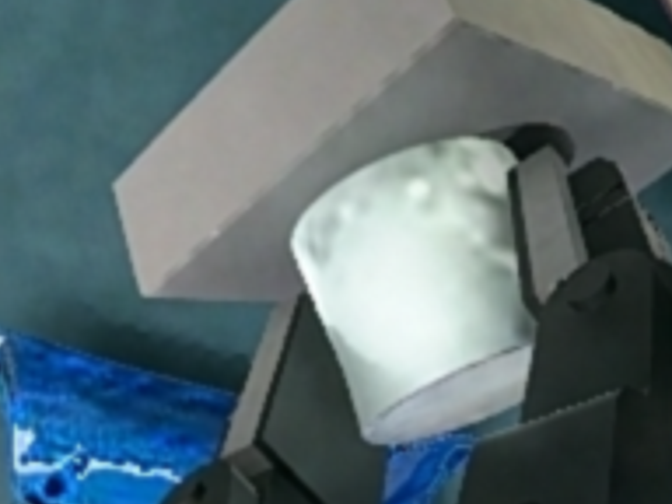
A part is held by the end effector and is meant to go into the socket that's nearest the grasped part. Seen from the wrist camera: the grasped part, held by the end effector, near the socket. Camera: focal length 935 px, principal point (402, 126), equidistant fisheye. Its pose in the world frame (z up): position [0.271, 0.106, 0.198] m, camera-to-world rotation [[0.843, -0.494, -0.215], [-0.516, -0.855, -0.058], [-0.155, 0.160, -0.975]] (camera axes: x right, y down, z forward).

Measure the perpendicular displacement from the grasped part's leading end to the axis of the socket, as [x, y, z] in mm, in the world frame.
[7.4, -4.2, -6.6]

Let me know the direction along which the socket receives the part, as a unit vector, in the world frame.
[0.00, 0.85, -0.53]

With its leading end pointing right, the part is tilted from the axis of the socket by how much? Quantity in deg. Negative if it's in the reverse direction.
0

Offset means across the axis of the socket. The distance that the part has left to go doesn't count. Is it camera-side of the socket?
Yes.

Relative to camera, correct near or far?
Far

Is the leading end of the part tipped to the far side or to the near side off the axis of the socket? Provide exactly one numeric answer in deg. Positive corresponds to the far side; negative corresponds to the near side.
1

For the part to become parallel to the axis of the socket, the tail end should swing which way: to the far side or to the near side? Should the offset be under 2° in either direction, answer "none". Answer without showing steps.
none
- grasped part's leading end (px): (405, 206)
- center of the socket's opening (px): (467, 194)
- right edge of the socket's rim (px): (576, 145)
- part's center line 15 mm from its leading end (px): (444, 297)
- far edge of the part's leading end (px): (425, 245)
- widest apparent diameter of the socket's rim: 240 px
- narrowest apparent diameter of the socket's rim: 93 px
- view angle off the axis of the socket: 67°
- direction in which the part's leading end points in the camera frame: [-0.36, -0.80, 0.48]

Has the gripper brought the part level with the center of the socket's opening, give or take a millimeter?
yes
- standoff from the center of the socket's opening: 0.3 mm
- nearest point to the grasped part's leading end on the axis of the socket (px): (468, 195)
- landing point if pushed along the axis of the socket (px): (404, 204)
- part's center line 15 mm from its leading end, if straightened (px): (443, 298)
